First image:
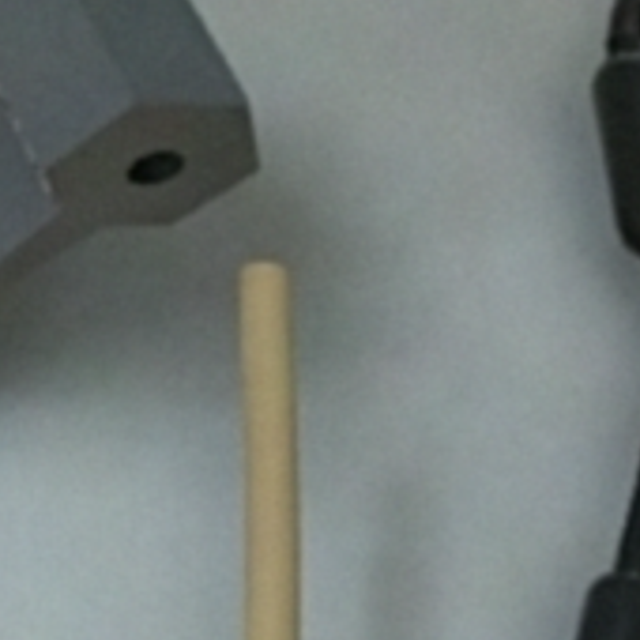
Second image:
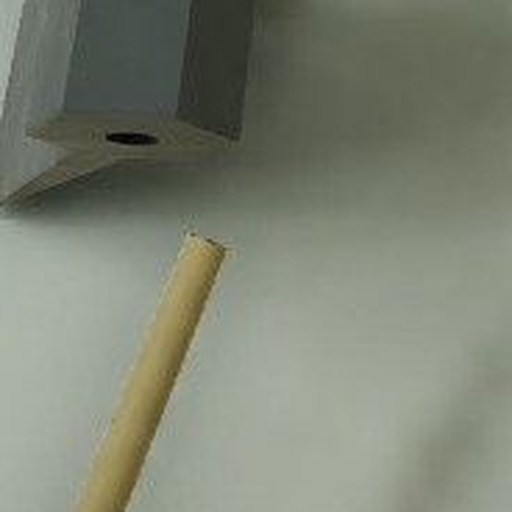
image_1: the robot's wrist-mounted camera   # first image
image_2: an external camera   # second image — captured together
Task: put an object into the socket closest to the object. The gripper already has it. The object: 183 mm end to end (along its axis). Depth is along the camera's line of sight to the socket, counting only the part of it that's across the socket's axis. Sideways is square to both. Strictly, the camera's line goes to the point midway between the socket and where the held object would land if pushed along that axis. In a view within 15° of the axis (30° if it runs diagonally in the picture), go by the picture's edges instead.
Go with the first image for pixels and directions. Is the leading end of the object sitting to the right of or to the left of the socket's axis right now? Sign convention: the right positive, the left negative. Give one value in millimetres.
4.4
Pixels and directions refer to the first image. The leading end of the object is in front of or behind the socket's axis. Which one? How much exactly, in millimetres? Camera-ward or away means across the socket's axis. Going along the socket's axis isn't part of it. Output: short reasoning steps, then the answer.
The first image: leading end at (263,274), socket at (155,168)
The second image: leading end at (207,240), socket at (132,139)
Let g be the gap along the axis, d the offset away from the first image's camera, and s the offset to the right in the first image
s ≈ 4.4 mm
In the first image it looks 11.9 mm out along the axis: 0.85 g + 0.53 d - 0.01 s = 11.9
In the second image it looks 8.7 mm across the axis (right is positive): 0.73 d + 0.68 s = 8.7
Solving: g = 9.2 mm, d = 7.8 mm
Final answer: 7.8 mm behind
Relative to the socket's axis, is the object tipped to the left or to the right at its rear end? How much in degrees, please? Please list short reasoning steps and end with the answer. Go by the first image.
Leading end at (263,274)
30 mm back along its center line: (272,593)
If it were straight, that would be at (394,582)
The difference has a component of 118.0 px to the left
At about 11.83 px/mm, that's 118.0 / 11.83 = 10.0 mm
Its rear end leans asin(10.0 / 30) = 19° that way, so its leading end points to the right
Final answer: 19 degrees left
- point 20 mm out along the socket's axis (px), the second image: (101,350)
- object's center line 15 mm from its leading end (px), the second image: (146,393)
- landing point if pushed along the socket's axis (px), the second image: (218,150)
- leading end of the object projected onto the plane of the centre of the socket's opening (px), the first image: (223,192)
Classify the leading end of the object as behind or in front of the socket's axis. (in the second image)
behind
